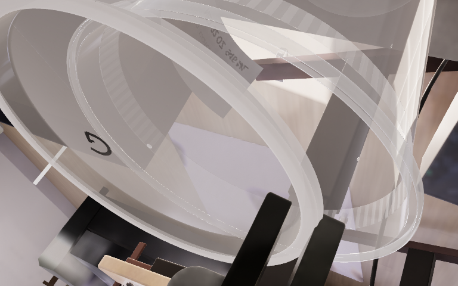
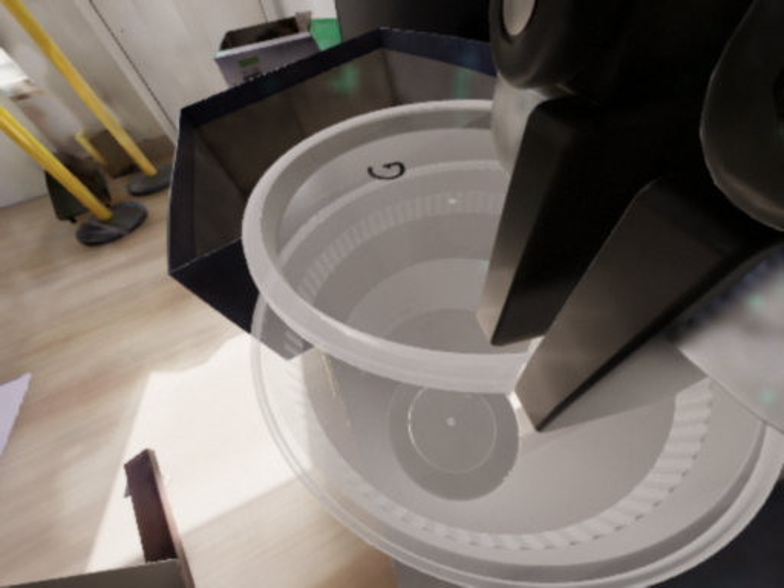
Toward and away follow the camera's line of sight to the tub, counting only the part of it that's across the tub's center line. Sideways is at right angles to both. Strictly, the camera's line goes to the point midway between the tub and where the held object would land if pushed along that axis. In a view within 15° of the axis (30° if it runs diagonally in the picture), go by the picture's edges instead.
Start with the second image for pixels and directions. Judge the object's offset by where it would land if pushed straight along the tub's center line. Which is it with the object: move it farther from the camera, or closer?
Move it closer to the camera, 22.9 mm.
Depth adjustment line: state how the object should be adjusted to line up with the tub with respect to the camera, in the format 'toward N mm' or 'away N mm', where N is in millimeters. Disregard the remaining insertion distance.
toward 22.9 mm
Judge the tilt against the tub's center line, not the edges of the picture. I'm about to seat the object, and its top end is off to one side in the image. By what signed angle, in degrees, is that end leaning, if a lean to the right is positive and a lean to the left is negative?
3°
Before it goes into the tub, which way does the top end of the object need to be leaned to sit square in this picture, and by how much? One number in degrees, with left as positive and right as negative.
3°
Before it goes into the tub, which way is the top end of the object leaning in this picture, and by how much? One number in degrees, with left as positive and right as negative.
-3°
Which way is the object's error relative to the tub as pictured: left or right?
Left
